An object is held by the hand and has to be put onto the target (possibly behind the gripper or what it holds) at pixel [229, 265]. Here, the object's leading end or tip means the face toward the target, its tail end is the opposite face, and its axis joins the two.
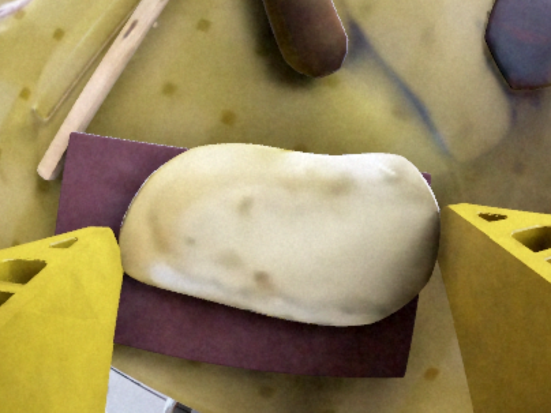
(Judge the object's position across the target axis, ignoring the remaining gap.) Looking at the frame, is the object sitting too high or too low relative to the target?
Too high

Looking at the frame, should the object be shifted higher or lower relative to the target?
Lower

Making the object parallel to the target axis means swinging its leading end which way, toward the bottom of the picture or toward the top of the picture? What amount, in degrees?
down, 8 degrees

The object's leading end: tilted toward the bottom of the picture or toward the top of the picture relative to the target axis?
up

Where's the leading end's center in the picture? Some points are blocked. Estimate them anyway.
(279, 236)

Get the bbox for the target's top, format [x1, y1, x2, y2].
[44, 128, 434, 380]

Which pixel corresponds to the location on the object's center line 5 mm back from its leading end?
(279, 241)

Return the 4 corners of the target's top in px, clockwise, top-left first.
(68, 128), (434, 172), (406, 380), (44, 323)

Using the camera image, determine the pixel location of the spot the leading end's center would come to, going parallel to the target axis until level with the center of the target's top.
(279, 234)

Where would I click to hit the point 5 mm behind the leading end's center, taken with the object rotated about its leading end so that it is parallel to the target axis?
(279, 238)
